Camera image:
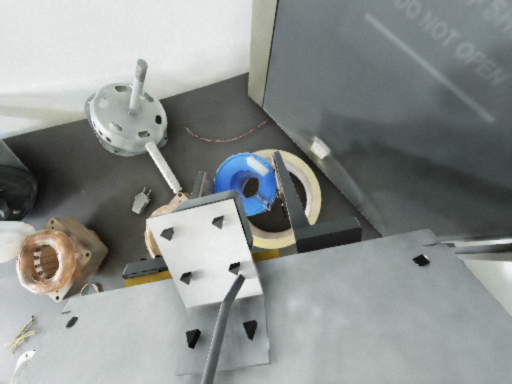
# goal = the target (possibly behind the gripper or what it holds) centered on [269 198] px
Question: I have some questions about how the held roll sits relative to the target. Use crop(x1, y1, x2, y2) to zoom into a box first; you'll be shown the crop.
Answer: crop(140, 100, 320, 280)
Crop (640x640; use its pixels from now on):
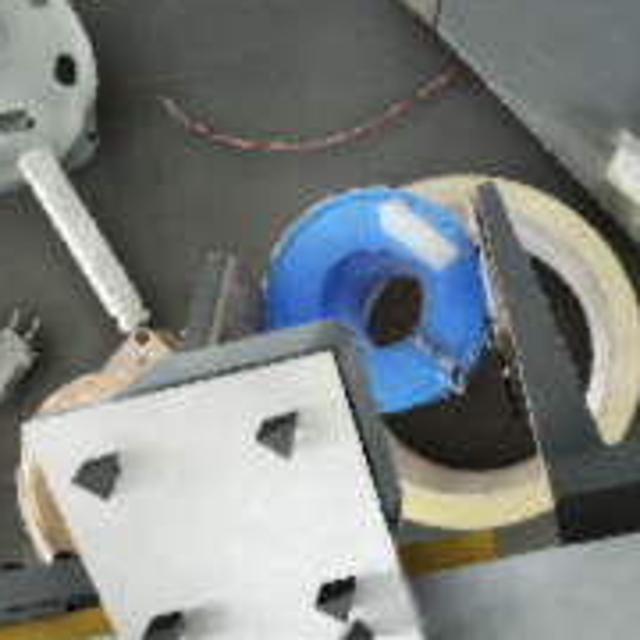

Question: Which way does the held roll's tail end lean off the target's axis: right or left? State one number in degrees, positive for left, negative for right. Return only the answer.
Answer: -1

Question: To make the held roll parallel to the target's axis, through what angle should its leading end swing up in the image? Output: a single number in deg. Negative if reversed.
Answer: 1

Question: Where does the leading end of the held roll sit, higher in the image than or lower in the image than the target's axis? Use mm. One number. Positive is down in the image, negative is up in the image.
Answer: -9.1

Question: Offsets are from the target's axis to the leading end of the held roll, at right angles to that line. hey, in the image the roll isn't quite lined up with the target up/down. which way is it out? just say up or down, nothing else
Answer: up

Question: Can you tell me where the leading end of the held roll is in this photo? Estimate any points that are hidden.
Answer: (403, 316)

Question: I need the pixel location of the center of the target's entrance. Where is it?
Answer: (460, 349)

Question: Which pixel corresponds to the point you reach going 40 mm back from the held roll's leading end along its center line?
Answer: (375, 301)

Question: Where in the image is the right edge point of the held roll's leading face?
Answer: (493, 315)

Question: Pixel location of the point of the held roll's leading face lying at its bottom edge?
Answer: (403, 406)

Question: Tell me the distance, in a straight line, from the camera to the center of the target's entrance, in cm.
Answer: 20.0 cm

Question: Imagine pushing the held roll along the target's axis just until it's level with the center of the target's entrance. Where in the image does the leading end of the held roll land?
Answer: (404, 317)

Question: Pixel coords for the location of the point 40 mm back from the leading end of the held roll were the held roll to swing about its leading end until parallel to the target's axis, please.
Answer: (372, 304)
